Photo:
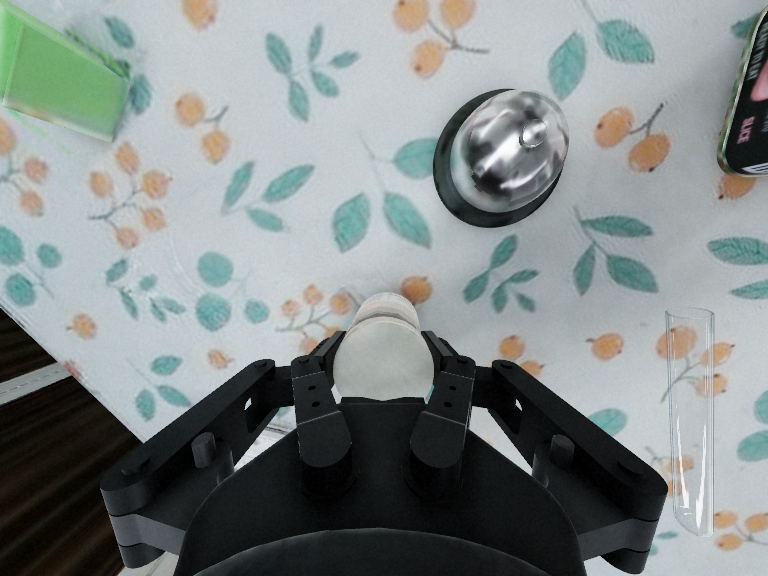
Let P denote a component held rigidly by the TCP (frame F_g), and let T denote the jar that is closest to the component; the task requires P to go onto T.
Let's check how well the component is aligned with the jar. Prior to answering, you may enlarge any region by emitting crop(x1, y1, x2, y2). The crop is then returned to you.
crop(330, 280, 490, 440)
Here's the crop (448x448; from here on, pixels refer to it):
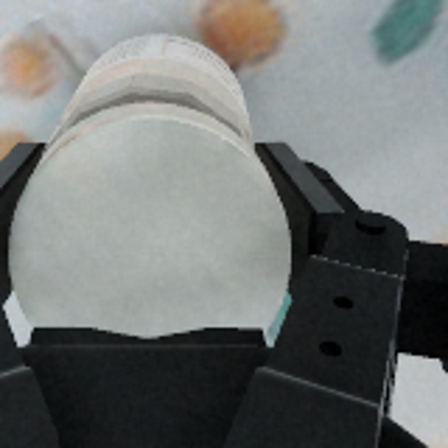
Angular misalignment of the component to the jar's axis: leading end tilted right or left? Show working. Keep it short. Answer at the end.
Leading end at (150, 230)
10 mm back along its center line: (149, 251)
If it were straight, that would be at (146, 257)
The difference has a component of 2.2 px right
At about 5.13 px/mm, that's 2.2 / 5.13 = 0.4 mm
Its rear end leans asin(0.4 / 10) = 2° that way, so its leading end points left
Final answer: left
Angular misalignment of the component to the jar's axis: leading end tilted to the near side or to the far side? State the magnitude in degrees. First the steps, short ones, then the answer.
If it were straight, the component would be seen about 31° from end-on
It's seen about 23° from end-on
Its rear end leans 31 - 23 = 8° to the near side, so its leading end points to the far side
Final answer: far side, 8 degrees
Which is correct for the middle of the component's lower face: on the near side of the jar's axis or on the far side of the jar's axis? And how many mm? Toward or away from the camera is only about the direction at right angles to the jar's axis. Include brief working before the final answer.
Leading end at (150, 230), jar at (147, 194)
Gap along the axis ≈ 4.2 mm
Pushed straight on, it lands at (151, 220)
Its miss has a component of 25.0 px to the far side
Scale that way ≈ 4.21 px/mm
Offset = 25.0 / 4.21 = 5.9 mm
Final answer: far side, 5.9 mm
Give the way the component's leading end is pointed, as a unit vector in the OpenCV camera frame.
[0.01, -0.08, 1.00]
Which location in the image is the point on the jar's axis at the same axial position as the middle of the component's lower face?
(146, 203)
